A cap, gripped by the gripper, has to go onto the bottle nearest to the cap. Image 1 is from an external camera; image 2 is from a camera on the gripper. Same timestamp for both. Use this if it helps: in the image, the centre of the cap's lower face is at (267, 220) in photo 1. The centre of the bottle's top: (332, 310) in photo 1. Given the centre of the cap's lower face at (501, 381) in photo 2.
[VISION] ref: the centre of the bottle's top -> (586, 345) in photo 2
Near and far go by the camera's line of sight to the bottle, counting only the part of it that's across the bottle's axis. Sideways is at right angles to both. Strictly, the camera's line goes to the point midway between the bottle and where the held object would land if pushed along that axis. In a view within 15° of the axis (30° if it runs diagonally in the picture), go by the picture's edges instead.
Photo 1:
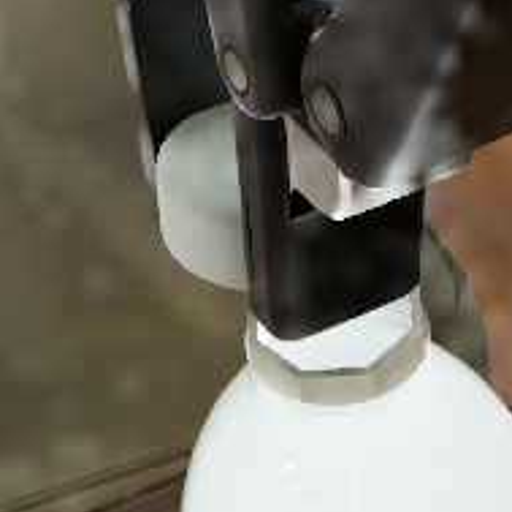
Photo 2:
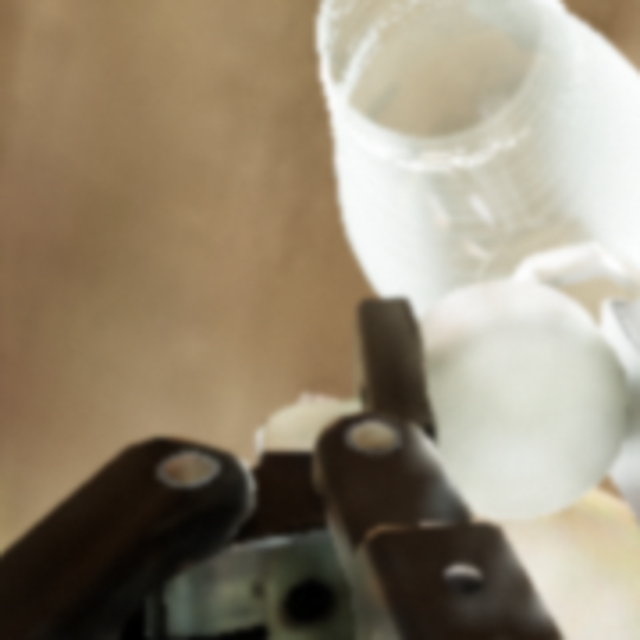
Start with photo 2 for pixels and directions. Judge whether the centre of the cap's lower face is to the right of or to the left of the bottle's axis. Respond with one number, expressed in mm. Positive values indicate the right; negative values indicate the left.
-12.6

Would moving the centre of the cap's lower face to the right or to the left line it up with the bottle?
Right

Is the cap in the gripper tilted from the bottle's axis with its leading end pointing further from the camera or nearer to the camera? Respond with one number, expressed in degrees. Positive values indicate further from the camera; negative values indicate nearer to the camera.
6

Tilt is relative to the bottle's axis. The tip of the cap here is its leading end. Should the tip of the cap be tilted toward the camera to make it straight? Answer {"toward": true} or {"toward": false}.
{"toward": true}

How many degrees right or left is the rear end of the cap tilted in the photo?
3° right.

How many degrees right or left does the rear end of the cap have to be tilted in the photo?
3° left.
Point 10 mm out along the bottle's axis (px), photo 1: (324, 257)
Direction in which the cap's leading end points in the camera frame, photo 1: [0.14, 0.75, 0.64]
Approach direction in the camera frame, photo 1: [0.25, 0.71, 0.65]
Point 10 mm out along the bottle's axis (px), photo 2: (603, 380)
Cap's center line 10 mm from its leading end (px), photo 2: (515, 413)
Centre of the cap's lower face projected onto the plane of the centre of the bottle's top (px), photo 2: (492, 354)
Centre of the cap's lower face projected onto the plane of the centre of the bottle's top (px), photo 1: (274, 259)

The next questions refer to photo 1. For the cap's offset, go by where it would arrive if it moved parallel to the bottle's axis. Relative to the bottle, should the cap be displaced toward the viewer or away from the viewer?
Toward the viewer

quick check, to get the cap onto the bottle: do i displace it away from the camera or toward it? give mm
toward the camera, 11.4 mm

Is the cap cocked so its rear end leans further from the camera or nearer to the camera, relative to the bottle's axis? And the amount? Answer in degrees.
2 degrees further

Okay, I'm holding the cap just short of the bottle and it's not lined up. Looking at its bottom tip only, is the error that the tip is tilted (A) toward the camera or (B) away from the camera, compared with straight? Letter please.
A
